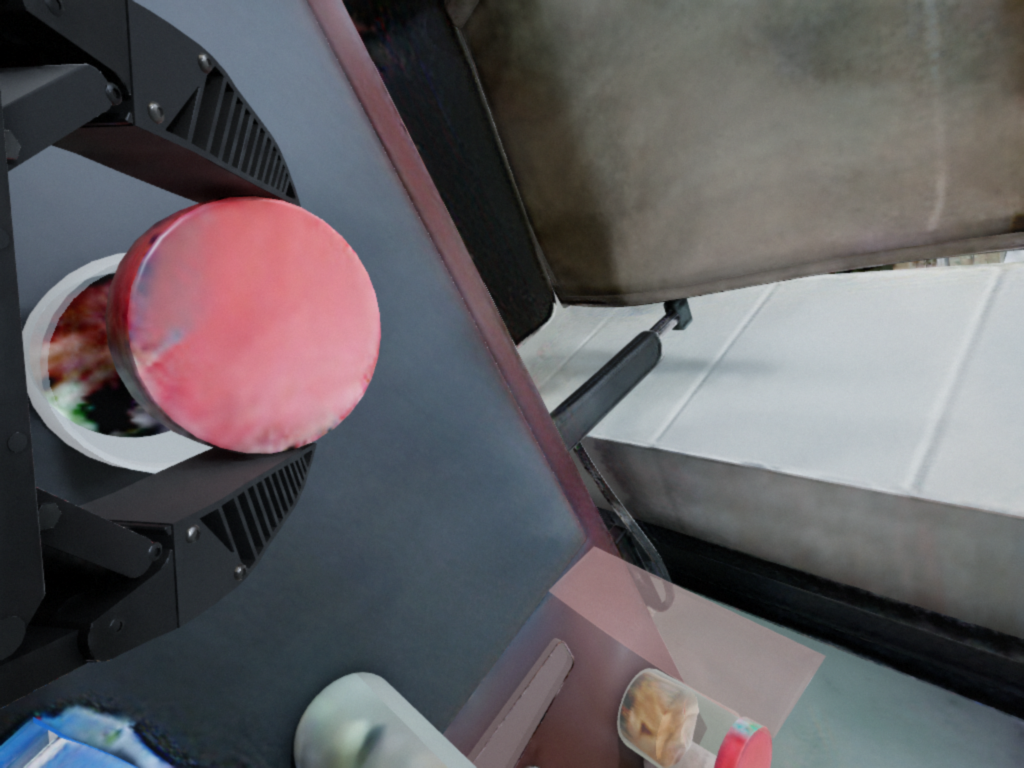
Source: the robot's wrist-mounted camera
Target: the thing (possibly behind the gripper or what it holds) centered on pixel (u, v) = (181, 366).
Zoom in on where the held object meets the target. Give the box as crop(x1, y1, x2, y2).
crop(10, 30, 640, 660)
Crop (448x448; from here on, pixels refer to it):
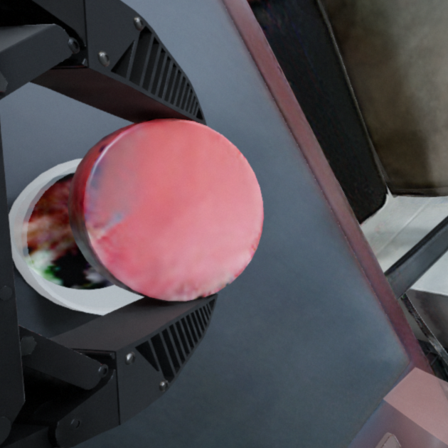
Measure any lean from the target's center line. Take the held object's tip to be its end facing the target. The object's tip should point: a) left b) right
b
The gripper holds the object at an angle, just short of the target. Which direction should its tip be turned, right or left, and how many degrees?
Right, 8 degrees
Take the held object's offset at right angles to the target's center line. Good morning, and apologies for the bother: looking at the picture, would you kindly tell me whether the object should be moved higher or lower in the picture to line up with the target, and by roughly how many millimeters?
Lower, by 11 mm
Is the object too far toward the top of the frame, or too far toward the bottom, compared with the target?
Too far toward the top
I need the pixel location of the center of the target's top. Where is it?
(122, 239)
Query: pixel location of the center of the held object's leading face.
(170, 211)
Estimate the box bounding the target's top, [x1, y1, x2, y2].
[21, 160, 199, 315]
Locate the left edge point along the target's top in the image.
(20, 243)
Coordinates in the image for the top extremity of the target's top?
(117, 159)
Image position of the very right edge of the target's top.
(200, 235)
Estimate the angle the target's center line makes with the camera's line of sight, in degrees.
11
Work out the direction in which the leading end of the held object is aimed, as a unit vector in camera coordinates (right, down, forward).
[-0.76, -0.07, 0.65]
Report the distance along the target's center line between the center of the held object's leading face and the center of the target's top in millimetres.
Unclear when looking along the axis: about 0 to 16 mm. A side view would settle it.
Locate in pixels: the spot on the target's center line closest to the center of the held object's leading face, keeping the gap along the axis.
(127, 240)
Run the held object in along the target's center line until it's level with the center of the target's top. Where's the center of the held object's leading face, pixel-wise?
(163, 211)
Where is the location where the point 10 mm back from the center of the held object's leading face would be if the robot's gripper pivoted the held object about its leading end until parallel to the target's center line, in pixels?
(178, 211)
